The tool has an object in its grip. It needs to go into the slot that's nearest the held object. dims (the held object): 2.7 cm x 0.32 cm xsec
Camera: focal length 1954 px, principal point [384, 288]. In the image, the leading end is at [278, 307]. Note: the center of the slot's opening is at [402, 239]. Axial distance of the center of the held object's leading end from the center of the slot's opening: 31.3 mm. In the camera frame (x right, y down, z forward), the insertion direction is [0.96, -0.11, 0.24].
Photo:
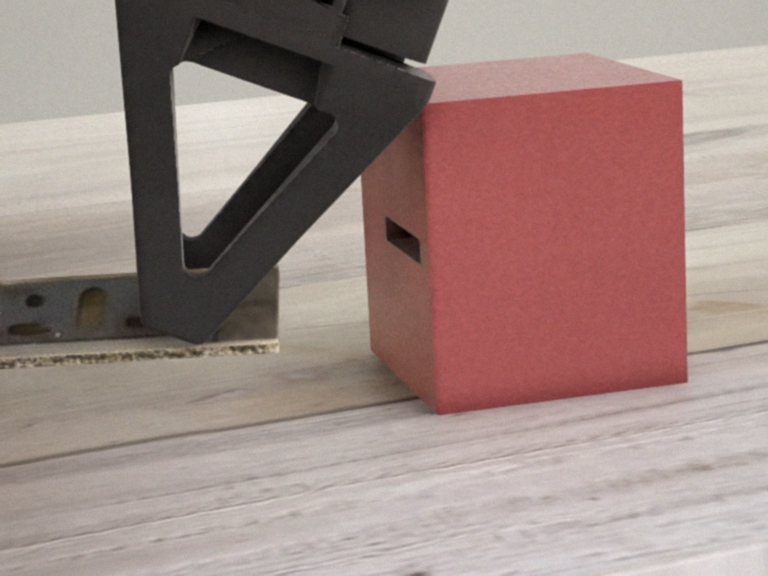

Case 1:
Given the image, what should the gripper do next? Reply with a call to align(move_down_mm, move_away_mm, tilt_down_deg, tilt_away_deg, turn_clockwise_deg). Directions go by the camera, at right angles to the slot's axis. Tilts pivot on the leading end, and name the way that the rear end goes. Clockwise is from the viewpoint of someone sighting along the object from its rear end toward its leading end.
align(-12.2, 3.2, 3, -14, -28)
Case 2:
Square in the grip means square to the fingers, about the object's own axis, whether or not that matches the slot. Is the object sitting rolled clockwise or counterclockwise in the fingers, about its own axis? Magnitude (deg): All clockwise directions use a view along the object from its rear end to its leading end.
29° clockwise
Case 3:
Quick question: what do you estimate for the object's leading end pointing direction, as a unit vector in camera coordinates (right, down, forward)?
[1.00, -0.06, 0.00]
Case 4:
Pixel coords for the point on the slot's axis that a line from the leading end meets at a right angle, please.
[270, 254]
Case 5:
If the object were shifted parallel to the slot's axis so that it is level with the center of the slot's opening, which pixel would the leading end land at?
[411, 291]
